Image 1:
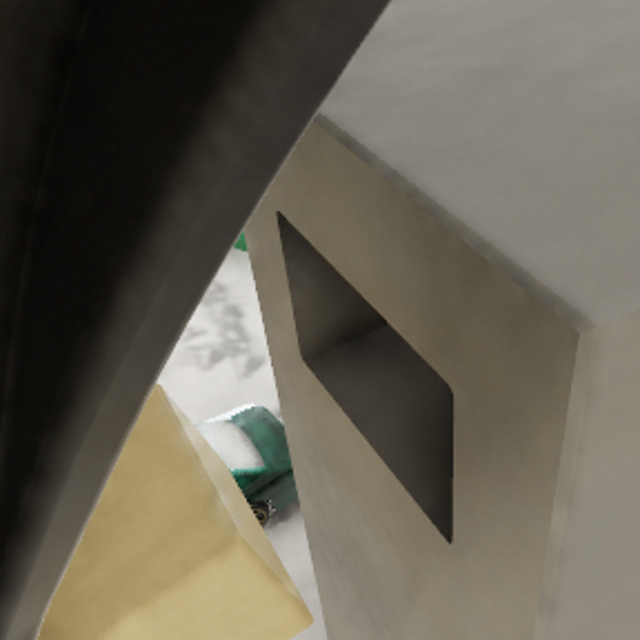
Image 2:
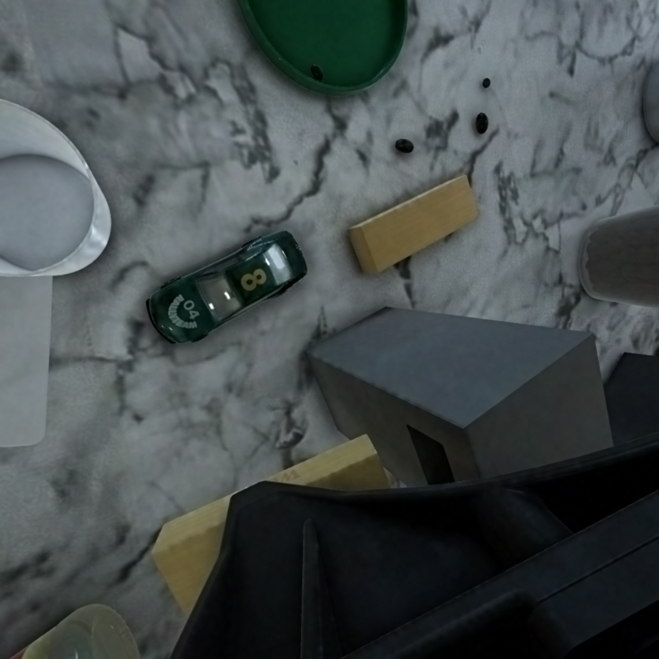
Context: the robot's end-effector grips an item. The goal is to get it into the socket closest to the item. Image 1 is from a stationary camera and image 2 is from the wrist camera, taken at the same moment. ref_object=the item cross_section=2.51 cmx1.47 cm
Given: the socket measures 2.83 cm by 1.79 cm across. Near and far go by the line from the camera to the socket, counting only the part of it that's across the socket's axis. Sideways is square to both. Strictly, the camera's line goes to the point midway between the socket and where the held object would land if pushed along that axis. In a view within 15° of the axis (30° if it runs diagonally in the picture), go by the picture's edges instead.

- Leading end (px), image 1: (232, 493)
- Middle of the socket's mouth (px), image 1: (360, 370)
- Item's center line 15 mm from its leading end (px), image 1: (106, 581)
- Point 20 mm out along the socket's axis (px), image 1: (146, 465)
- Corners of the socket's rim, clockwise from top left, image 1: (275, 207), (453, 389), (452, 547), (300, 358)
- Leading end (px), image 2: (384, 473)
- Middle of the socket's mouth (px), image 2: (435, 468)
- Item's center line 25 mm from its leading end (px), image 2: (315, 505)
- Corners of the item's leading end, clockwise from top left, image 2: (366, 432), (377, 452), (404, 518), (391, 492)
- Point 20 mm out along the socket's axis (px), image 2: (387, 505)
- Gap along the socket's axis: 1.33 cm
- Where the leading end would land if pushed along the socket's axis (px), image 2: (414, 452)
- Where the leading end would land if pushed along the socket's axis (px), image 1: (359, 436)
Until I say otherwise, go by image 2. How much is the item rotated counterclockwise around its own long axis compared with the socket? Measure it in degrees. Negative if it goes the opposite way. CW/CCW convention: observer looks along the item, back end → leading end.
6
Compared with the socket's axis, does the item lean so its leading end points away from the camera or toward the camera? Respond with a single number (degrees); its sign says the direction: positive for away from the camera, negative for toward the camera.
-12
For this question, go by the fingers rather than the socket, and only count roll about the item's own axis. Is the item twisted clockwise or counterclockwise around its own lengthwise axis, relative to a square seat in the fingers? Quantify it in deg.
8 degrees counterclockwise
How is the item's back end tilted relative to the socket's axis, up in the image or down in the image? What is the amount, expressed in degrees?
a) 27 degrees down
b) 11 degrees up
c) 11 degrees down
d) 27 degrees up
b
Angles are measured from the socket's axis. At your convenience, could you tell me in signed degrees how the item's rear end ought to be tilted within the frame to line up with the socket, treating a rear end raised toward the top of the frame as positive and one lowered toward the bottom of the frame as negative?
-11°
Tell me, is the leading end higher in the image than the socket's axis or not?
Yes
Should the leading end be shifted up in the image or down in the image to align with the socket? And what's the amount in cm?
0.79 cm down
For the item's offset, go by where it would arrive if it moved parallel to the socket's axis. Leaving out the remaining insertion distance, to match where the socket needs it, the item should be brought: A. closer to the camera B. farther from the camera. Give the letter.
A
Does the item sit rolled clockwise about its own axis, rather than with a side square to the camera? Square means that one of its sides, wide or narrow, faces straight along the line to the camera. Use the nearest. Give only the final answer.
Yes
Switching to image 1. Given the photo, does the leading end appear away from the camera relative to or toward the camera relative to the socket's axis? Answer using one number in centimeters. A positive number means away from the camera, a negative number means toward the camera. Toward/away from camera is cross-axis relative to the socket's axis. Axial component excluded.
0.84
